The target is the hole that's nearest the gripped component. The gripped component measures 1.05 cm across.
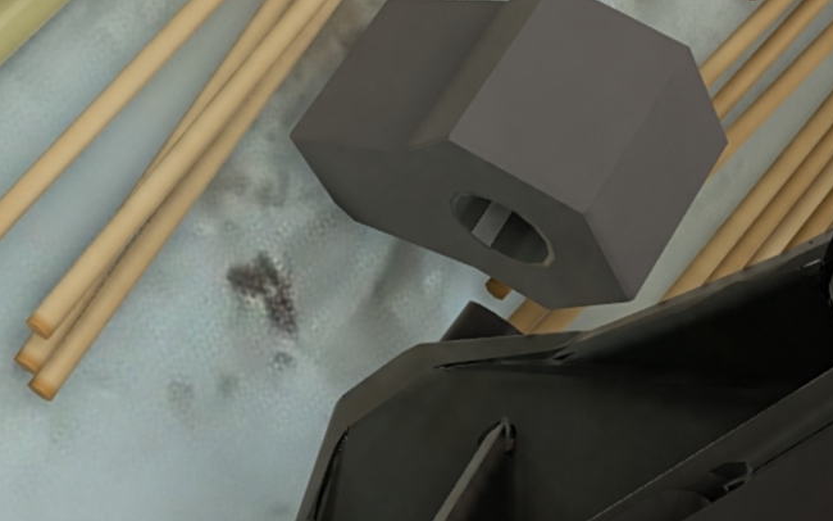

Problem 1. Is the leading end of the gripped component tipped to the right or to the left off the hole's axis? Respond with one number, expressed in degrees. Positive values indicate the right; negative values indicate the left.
+5
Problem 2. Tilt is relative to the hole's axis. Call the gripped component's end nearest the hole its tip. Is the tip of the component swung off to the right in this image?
Yes.
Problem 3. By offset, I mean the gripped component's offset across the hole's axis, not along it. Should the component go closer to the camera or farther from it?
Farther
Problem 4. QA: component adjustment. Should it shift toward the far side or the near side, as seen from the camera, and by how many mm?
Far side, 8.6 mm
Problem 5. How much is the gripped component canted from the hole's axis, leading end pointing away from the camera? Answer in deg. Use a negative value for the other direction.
-12
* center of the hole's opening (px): (501, 229)
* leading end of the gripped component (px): (508, 331)
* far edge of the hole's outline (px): (490, 247)
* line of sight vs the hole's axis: 67°
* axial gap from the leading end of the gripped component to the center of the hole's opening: 13.2 mm
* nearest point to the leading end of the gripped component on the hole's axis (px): (442, 320)
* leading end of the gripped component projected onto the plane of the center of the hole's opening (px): (568, 234)
